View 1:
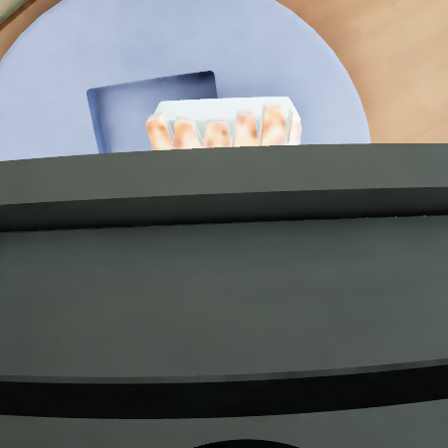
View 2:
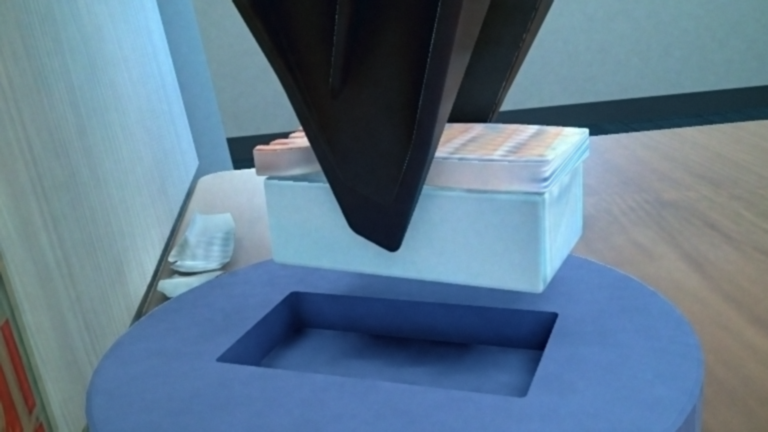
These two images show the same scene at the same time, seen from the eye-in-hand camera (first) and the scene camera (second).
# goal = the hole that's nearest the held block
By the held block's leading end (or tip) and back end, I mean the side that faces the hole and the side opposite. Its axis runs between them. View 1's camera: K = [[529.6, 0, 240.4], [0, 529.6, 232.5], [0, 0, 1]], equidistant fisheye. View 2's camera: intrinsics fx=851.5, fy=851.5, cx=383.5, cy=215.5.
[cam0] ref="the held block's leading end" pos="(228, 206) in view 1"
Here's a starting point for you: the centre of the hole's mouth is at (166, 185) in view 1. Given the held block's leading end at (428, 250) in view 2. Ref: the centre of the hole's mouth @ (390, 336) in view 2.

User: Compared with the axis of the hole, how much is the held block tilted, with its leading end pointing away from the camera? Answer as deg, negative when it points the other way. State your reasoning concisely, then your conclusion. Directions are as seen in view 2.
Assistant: Leading end at (428, 250)
10 mm back along its center line: (425, 211)
If it were straight, that would be at (425, 211)
The difference has a component of 0.1 px closer to the camera
At about 1.3 px/mm, that's 0.1 / 1.3 = 0.1 mm
Its back end leans asin(0.1 / 10) = 1° that way, so its leading end points farther from the camera
Answer: +1
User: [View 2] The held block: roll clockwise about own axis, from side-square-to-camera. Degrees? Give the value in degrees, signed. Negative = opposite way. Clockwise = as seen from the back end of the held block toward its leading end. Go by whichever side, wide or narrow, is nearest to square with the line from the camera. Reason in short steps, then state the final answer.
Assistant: Across its leading end, its midline runs from (309, 238) to (564, 264)
Square to the camera, that would run from (291, 258) to (566, 242)
So it's rolled about 24° clockwise
Answer: +24
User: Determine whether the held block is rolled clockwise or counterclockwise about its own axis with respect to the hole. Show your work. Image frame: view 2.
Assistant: Across its leading end, its midline runs from (309, 238) to (564, 264)
Matched to the hole, that would run from (304, 242) to (567, 259)
So it's rolled about 5° clockwise
Answer: Clockwise
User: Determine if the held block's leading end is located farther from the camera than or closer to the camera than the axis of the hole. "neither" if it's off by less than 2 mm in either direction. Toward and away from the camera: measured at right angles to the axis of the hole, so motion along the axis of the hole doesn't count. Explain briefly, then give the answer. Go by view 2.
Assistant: View 2: leading end at (428, 250), hole at (390, 336)
View 1: leading end at (228, 206), hole at (166, 185)
Let g be the gap along the axis, d the offset away from view 2's camera, and s the offset to the right in view 2
s ≈ 10.3 mm
In view 2 it looks 19.9 mm out along the axis: 0.9 g + 0.44 d - 0.01 s = 19.9
In view 1 it looks 2.1 mm out along the axis: 0.39 g - 0.62 d + 0.69 s = 2.1
Solving: g = 14.0 mm, d = 16.9 mm
Answer: Farther
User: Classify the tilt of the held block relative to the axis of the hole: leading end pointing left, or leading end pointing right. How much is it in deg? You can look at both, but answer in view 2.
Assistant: 0 degrees
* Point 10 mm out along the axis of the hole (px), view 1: (164, 197)
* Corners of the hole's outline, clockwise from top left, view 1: (85, 89), (213, 70), (240, 271), (129, 283)
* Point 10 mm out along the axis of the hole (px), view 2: (387, 296)
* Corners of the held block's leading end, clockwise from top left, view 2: (271, 264), (342, 216), (583, 236), (543, 295)
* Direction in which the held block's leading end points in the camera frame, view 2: [0.07, 0.95, 0.32]
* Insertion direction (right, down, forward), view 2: [0.08, 0.95, 0.31]
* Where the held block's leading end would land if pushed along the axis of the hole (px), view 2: (431, 303)
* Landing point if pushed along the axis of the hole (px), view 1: (227, 189)
